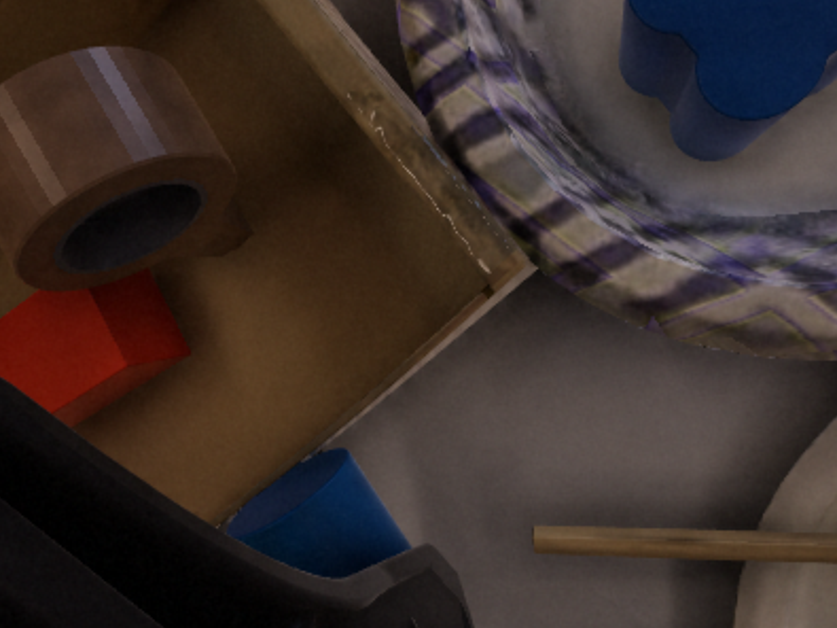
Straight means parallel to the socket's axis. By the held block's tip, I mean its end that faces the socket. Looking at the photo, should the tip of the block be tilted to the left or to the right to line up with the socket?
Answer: To the right.
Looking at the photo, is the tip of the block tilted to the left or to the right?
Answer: To the left.
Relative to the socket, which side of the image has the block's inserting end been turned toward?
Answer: Left
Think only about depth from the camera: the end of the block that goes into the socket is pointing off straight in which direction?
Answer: Toward the camera
